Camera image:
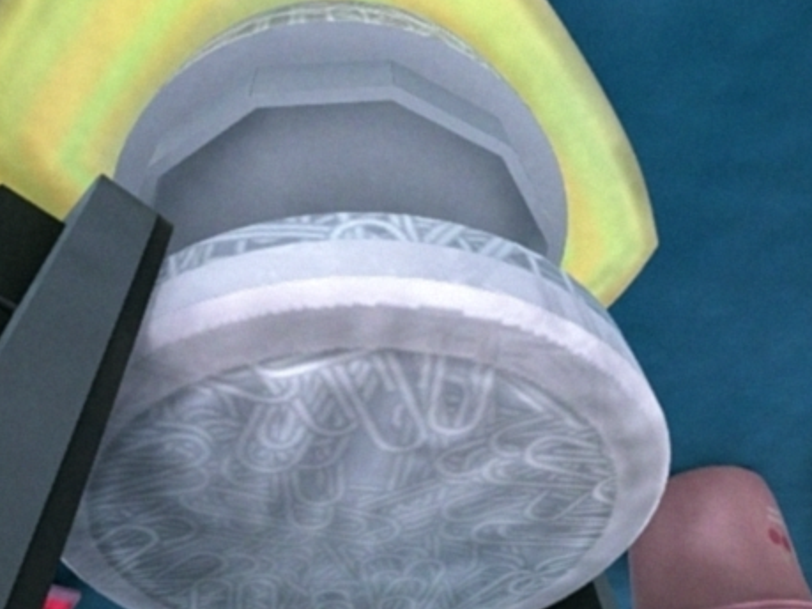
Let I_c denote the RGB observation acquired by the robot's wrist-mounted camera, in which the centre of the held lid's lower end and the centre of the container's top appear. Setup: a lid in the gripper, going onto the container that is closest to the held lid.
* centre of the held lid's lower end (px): (355, 457)
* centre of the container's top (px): (344, 301)
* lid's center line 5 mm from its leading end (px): (356, 494)
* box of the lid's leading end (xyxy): [56, 212, 634, 588]
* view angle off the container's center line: 39.0 deg
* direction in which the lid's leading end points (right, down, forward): [-0.06, -0.68, 0.73]
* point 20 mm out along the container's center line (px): (345, 418)
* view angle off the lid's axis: 52.5 deg
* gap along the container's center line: 21 mm
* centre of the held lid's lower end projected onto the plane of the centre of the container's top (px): (352, 333)

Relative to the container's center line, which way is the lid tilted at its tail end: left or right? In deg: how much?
right, 0.6 deg

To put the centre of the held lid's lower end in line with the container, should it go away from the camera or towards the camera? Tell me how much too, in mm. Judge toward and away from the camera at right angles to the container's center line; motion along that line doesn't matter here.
towards, 6 mm

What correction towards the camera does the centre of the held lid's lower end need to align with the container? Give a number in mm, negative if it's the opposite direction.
6

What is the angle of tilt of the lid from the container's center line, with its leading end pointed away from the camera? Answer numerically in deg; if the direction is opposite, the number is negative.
0.9
